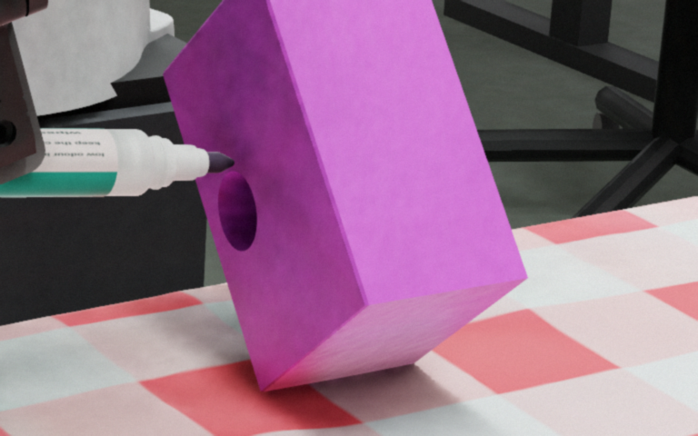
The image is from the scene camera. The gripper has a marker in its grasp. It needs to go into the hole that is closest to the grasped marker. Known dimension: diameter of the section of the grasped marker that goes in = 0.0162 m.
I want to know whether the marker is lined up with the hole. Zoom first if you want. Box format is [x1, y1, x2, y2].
[0, 30, 330, 360]
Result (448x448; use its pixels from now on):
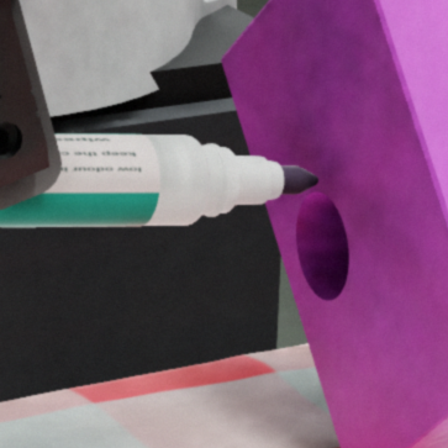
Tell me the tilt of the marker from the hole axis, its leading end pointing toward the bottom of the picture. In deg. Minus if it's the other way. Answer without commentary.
6
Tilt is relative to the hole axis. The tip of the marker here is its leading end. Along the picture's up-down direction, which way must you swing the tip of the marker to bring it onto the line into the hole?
Upward
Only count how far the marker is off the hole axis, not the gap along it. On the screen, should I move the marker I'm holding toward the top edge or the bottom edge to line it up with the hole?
bottom
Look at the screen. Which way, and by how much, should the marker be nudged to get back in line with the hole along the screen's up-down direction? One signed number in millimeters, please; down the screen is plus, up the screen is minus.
+12.2 mm
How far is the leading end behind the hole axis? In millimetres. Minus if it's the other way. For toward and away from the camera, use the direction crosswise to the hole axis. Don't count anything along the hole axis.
-4.4
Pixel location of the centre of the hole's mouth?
x=322, y=246
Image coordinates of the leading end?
x=317, y=180
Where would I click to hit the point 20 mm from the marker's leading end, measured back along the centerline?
x=220, y=180
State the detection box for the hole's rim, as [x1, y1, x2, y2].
[296, 192, 348, 300]
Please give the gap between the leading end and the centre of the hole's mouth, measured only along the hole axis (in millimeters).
1.5 mm
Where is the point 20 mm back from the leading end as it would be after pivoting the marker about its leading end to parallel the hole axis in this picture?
x=219, y=192
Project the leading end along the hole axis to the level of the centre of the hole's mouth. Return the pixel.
x=324, y=179
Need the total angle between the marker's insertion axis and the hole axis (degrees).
7°
